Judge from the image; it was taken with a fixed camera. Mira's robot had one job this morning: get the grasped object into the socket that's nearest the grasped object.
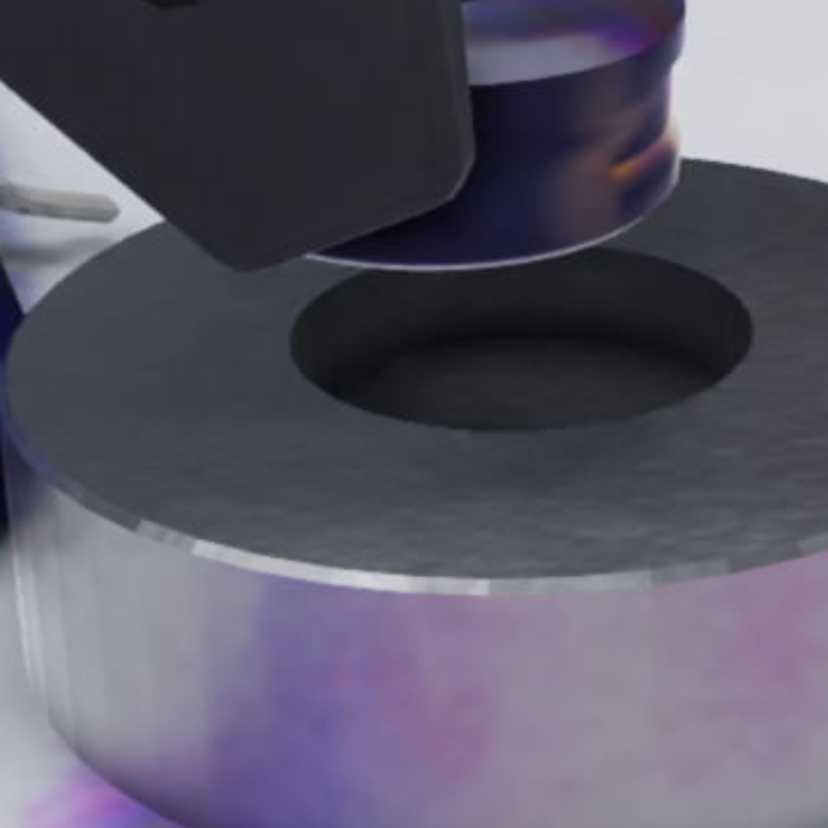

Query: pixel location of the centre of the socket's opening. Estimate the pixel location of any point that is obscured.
[519, 330]
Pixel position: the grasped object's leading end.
[427, 177]
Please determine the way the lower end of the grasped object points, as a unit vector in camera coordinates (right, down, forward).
[0.01, 0.91, 0.41]
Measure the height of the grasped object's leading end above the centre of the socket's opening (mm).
14.7 mm
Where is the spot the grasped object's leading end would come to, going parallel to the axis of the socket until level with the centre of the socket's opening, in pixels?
[437, 417]
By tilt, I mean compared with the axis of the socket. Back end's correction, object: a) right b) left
b
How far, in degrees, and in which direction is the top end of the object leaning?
2° to the right
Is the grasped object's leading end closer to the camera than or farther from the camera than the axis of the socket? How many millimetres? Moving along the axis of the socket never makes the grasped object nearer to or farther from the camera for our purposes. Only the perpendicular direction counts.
Closer, 11.9 mm
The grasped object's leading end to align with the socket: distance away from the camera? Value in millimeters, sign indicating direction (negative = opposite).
11.9
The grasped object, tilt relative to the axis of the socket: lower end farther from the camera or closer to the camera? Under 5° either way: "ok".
ok
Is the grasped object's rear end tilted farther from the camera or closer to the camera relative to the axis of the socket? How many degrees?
Closer, 1°
